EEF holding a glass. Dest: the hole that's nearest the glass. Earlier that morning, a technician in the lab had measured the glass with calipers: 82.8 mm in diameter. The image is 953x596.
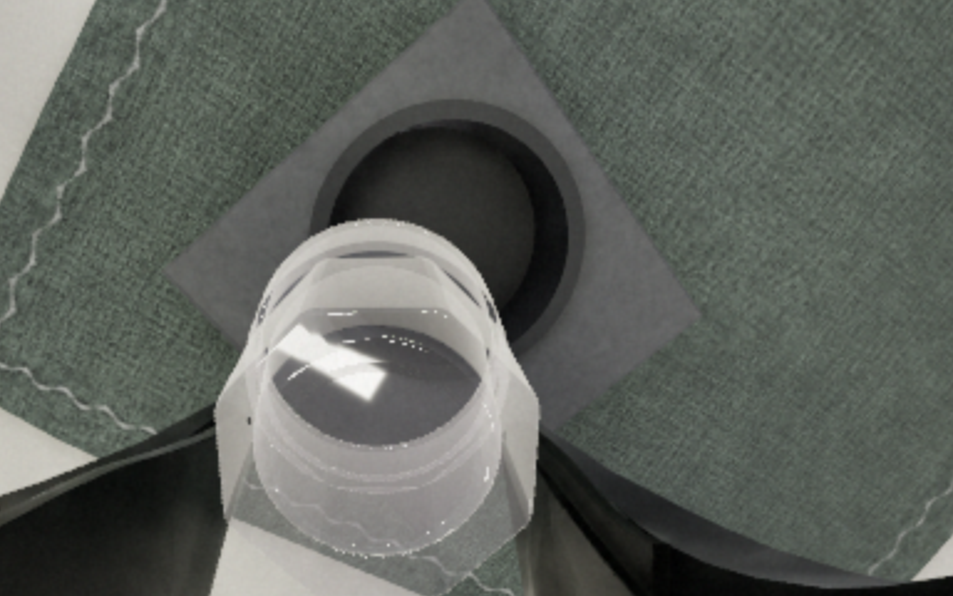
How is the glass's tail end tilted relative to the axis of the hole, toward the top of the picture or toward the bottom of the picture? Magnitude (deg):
Up, 1°
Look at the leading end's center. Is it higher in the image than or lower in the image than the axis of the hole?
Lower
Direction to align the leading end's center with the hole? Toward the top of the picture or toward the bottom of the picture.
Up
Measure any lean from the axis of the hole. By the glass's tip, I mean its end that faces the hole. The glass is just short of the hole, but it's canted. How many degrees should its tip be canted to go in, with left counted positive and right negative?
+5°
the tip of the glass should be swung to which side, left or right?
left
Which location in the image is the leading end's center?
(376, 341)
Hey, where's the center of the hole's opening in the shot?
(448, 249)
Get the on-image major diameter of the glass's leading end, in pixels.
240 px
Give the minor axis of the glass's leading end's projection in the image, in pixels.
230 px
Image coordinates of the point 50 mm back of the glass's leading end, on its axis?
(376, 392)
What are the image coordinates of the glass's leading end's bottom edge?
(375, 450)
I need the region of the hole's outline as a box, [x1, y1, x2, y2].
[326, 120, 568, 365]
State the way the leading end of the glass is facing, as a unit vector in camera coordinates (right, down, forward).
[0.02, -0.26, 0.97]
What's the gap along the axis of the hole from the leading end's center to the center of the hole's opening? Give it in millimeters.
Unclear from nearly end-on: about 0 to 16 mm. A look from the side would settle it.
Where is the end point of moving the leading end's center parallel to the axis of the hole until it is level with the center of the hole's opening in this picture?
(375, 337)
